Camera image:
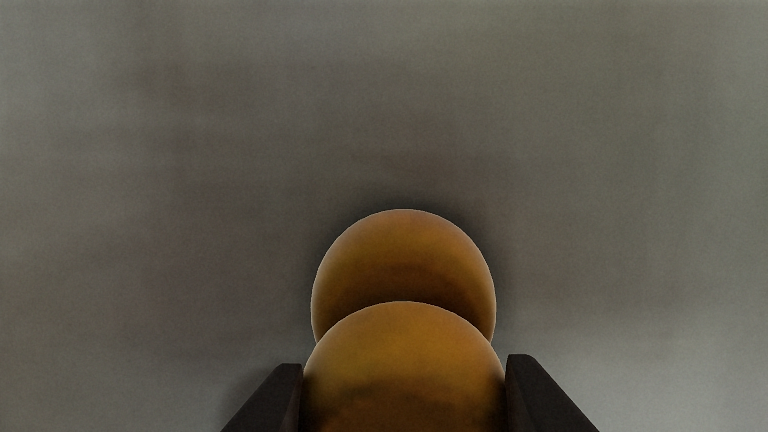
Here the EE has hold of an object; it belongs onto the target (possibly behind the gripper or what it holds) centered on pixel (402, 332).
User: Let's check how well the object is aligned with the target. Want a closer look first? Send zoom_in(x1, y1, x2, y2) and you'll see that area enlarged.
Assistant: zoom_in(250, 152, 530, 432)
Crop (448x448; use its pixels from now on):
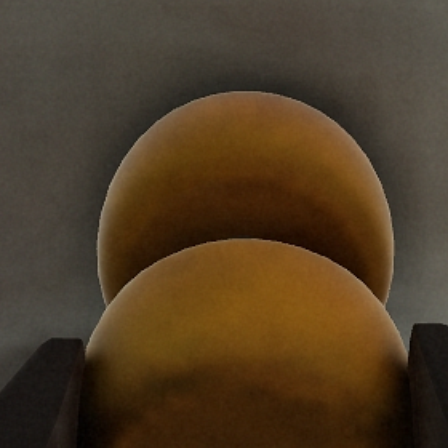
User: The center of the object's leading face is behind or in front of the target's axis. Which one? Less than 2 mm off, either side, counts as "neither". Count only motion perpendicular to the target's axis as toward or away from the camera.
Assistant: Behind
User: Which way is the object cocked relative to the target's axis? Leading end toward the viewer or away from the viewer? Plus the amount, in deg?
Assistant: Toward, 8°
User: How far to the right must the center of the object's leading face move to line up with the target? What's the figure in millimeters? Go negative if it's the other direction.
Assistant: -0.3
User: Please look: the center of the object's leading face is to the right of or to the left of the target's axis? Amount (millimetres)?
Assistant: Right, 0.3 mm
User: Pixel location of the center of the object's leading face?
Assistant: (245, 349)
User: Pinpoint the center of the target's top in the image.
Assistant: (243, 288)
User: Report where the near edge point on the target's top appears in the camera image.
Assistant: (247, 162)
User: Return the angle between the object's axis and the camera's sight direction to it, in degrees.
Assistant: 39°
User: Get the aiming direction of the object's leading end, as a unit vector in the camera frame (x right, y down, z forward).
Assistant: [0.02, -0.48, 0.88]
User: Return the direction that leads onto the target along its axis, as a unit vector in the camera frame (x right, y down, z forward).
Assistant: [0.04, -0.35, 0.93]
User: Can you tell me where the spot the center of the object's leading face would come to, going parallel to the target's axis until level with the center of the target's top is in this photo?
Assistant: (246, 320)
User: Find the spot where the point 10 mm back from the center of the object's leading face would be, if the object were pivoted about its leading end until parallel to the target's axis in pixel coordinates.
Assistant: (244, 413)
